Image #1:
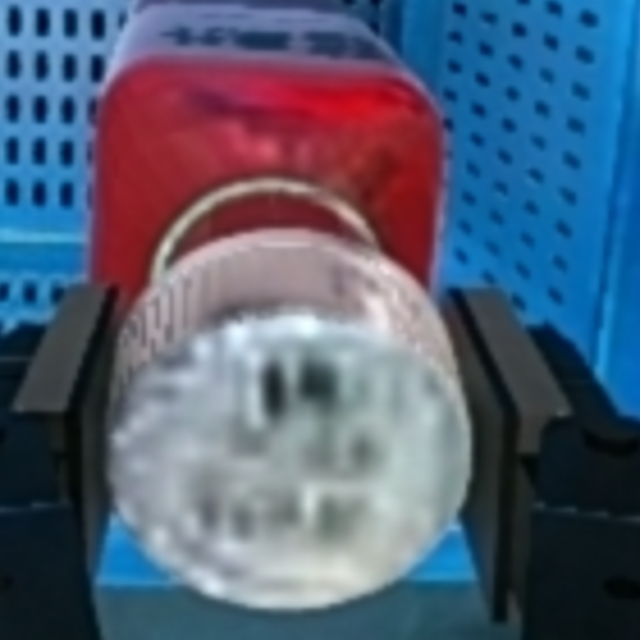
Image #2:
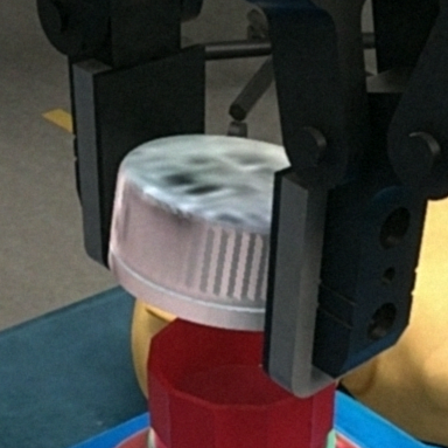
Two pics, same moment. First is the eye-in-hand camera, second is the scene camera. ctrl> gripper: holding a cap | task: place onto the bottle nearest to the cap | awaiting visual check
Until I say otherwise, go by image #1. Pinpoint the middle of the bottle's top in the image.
(277, 346)
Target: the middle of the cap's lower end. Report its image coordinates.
(283, 381)
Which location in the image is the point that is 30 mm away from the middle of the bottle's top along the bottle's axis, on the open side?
(295, 456)
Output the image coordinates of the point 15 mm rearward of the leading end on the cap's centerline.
(287, 461)
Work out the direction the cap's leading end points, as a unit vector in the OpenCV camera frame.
[0.00, -0.38, 0.93]
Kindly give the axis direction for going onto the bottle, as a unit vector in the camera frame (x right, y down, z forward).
[-0.04, -0.23, 0.97]
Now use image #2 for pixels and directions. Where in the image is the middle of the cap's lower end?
(229, 271)
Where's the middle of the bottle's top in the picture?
(242, 353)
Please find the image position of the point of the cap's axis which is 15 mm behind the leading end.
(242, 187)
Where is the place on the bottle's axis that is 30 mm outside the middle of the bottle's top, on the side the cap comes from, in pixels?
(242, 200)
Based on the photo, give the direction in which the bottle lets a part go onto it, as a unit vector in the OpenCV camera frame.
[-0.04, 0.81, 0.59]
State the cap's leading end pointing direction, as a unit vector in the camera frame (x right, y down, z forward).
[-0.17, 0.84, 0.51]
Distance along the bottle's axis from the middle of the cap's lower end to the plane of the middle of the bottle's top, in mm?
18.4 mm
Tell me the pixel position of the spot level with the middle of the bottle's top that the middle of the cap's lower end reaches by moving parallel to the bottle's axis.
(230, 362)
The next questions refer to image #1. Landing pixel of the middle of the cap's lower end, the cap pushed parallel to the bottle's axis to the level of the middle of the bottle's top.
(273, 322)
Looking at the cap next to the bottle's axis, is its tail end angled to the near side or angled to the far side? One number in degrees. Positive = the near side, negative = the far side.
-8.6
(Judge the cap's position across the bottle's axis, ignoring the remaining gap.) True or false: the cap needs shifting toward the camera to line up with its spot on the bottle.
False
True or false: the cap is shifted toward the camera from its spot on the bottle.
True
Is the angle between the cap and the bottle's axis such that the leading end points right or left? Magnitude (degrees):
Right, 3.5°
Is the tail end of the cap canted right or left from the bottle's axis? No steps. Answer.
Left
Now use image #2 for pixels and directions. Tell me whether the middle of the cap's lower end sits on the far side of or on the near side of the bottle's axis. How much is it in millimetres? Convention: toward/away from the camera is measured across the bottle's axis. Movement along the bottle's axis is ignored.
Near side, 2.8 mm
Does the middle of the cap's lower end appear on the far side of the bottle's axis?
No
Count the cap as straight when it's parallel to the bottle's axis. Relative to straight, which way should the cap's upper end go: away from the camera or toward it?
Its upper end should go toward the camera.
